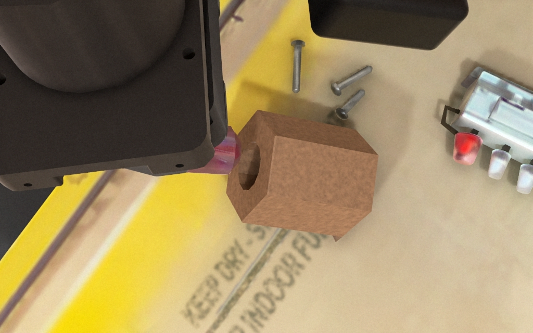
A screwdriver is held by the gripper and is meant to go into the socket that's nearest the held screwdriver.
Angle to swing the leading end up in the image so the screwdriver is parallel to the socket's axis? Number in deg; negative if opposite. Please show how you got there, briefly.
Leading end at (236, 151)
10 mm back along its center line: (214, 149)
If it were straight, that would be at (215, 147)
The difference has a component of 2.5 px down in the image
At about 2.4 px/mm, that's 2.5 / 2.4 = 1.0 mm
Its tail end leans asin(1.0 / 10) = 6° that way, so its leading end points up in the image
=> -6

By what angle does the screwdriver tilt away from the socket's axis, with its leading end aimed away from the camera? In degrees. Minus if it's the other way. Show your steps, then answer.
If it were straight, the screwdriver would be seen about 66° from end-on
It's seen about 72° from end-on
Its tail end leans 72 - 66 = 6° away from the camera, so its leading end points towards the camera
=> -6

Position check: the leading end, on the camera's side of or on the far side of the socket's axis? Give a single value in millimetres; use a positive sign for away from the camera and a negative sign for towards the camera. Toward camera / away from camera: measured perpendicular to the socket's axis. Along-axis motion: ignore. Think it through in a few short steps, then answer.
Leading end at (236, 151), socket at (249, 165)
Gap along the axis ≈ 9.4 mm
Pushed straight in, it lands at (256, 154)
Its miss has a component of 5.6 px towards the camera
Scale that way ≈ 0.98 px/mm
Offset = 5.6 / 0.98 = 5.7 mm
=> -5.7

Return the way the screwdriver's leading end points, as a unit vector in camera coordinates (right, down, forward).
[0.94, 0.06, 0.34]

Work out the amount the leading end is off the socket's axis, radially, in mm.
7.7 mm
